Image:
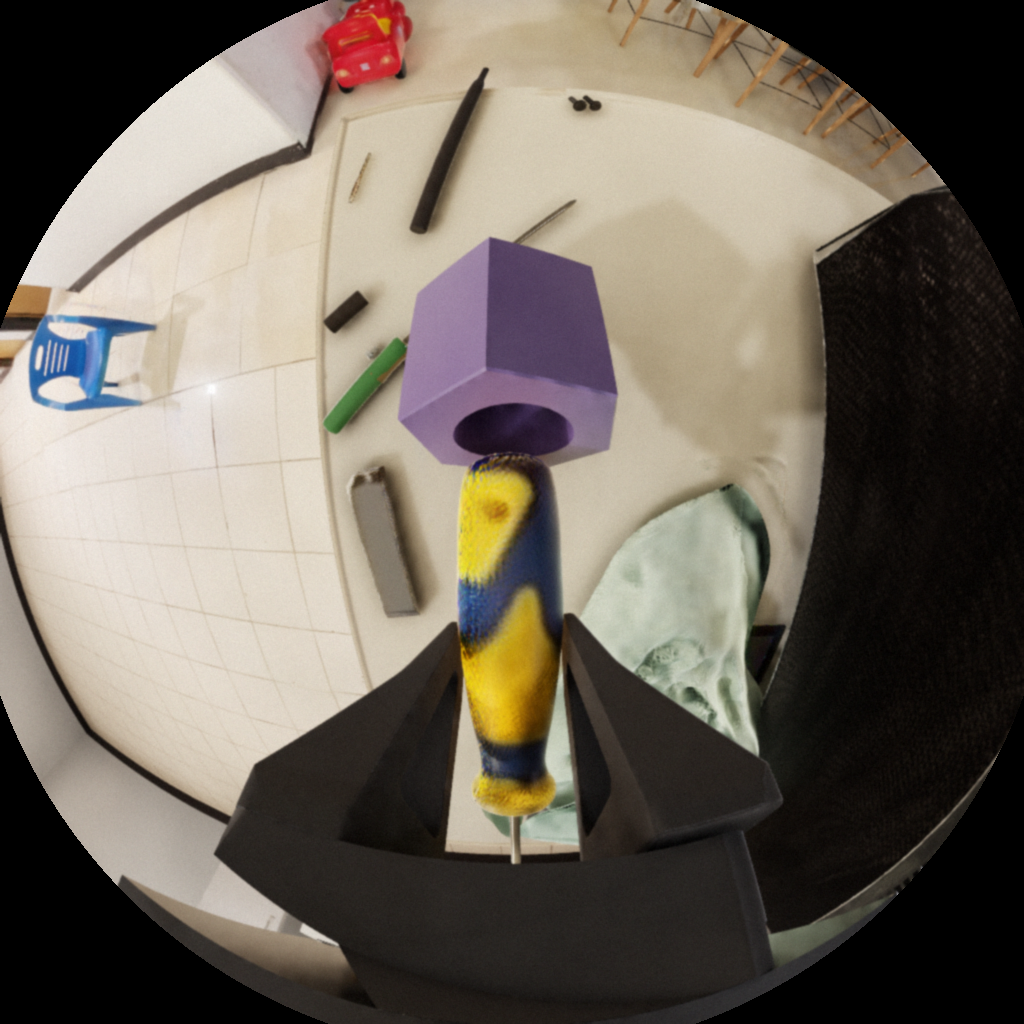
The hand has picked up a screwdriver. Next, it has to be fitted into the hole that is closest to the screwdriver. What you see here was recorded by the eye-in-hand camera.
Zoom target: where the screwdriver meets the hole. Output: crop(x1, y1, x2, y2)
crop(220, 310, 760, 850)
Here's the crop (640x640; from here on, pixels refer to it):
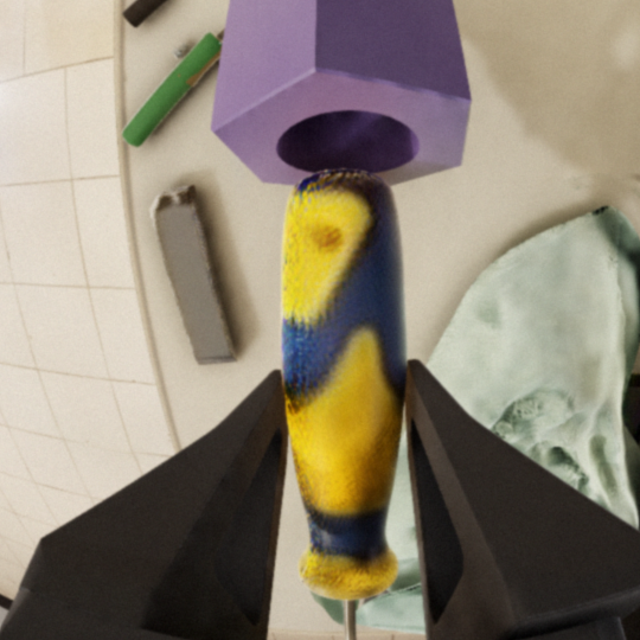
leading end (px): (341, 178)
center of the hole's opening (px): (348, 148)
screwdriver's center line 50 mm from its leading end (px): (345, 377)
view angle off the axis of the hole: 64°
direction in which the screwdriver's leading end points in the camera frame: [-0.02, -0.98, 0.17]
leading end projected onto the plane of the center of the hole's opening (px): (341, 173)
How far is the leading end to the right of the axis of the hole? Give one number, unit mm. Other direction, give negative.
-2
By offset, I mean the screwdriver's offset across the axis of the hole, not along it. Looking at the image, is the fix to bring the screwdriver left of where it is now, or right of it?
The fix is to bring it right.
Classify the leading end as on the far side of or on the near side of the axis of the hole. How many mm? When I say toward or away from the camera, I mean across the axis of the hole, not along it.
far side, 15 mm
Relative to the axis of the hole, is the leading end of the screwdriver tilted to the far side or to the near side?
near side
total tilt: 4°
